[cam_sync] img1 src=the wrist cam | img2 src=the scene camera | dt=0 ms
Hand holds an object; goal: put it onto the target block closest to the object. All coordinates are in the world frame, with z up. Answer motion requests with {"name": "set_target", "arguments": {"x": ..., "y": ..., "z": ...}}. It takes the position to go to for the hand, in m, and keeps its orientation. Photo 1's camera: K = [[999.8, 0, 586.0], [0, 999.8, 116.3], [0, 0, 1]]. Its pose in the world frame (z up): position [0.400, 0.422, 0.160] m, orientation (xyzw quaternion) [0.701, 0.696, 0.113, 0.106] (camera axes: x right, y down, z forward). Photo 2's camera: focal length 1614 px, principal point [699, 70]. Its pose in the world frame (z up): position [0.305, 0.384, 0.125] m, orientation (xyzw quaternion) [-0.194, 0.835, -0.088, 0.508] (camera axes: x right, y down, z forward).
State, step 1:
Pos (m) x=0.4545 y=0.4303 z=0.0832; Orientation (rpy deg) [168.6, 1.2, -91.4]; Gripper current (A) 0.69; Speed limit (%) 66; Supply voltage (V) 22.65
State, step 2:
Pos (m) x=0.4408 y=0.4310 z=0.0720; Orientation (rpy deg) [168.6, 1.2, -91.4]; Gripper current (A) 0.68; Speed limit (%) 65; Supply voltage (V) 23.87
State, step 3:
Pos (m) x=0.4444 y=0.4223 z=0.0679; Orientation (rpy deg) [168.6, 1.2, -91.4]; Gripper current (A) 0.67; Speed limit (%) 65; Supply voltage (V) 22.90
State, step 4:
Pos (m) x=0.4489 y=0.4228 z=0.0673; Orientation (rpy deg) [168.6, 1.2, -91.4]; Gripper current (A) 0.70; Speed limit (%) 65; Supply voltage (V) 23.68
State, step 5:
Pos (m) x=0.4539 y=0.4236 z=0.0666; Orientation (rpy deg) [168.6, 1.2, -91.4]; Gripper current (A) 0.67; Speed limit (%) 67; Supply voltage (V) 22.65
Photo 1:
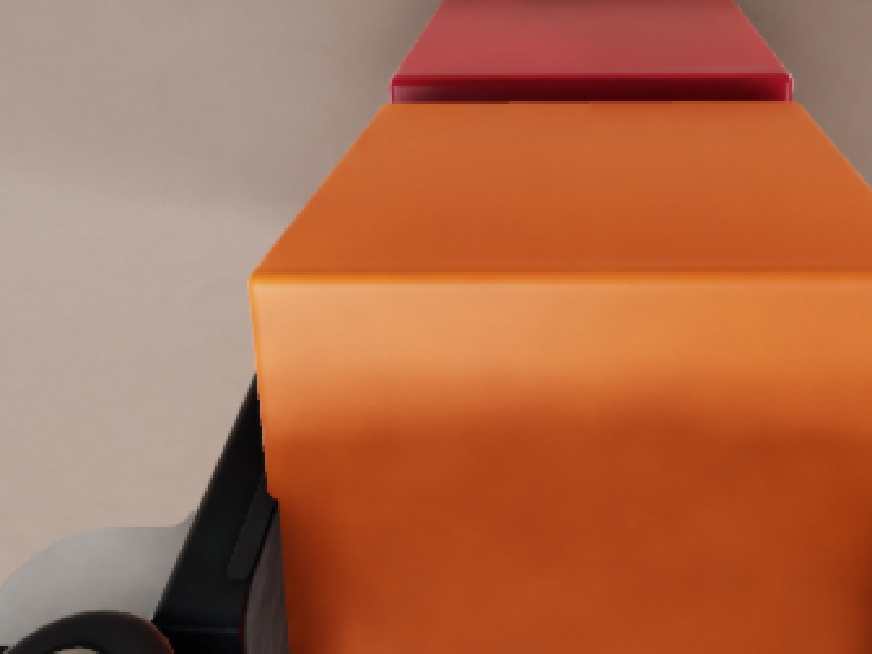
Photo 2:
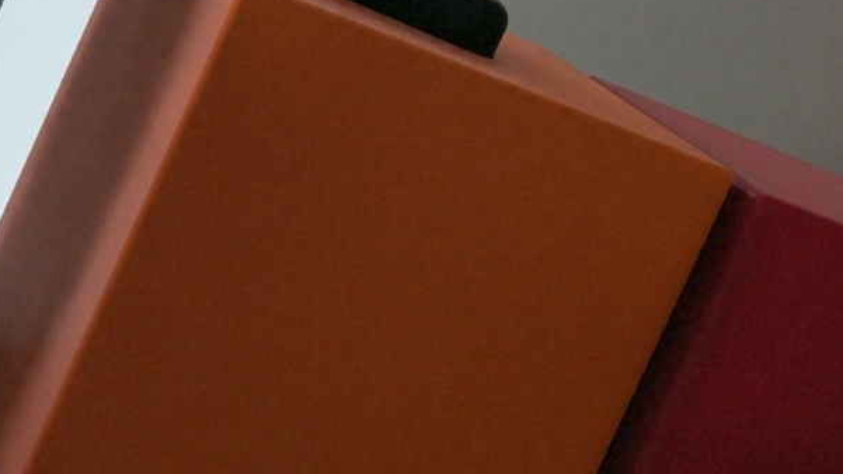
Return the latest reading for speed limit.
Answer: 67%

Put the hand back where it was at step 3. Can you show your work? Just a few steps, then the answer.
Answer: Now at x=0.4539 y=0.4236 z=0.0666
Move by x=-0.0095 y=-0.0013 z=0.0013
x: 0.4539 - 0.0095 = 0.4444
y: 0.4236 - 0.0013 = 0.4223
z: 0.0666 + 0.0013 = 0.0679
Answer: {"name": "set_target", "arguments": {"x": 0.4444, "y": 0.4223, "z": 0.0679}}
